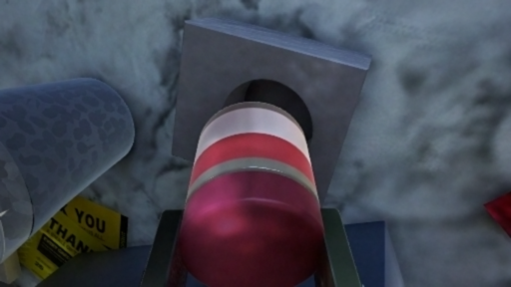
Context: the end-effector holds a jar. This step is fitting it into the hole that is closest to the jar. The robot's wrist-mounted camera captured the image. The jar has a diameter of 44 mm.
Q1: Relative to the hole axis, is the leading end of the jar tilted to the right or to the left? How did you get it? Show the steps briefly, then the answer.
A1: Leading end at (252, 145)
50 mm back along its center line: (252, 244)
If it were straight, that would be at (194, 209)
The difference has a component of 52.4 px to the right
At about 3.21 px/mm, that's 52.4 / 3.21 = 16.3 mm
Its rear end leans asin(16.3 / 50) = 19° that way, so its leading end points to the left
Answer: Left
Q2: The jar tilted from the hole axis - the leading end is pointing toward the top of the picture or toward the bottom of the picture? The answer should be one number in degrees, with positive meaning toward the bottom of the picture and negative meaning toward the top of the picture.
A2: -13
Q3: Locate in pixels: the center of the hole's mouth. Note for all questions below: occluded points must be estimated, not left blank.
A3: (264, 127)
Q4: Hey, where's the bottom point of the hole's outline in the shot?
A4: (264, 170)
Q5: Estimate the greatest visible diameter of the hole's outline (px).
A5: 97 px
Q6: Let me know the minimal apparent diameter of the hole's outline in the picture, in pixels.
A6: 87 px
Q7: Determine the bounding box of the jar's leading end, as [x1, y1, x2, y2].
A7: [200, 100, 304, 184]
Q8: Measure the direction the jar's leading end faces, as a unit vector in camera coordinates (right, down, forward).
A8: [-0.01, -0.58, 0.82]
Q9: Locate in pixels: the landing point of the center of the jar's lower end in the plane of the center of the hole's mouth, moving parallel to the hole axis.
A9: (269, 127)
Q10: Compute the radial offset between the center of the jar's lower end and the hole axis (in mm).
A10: 2.2 mm
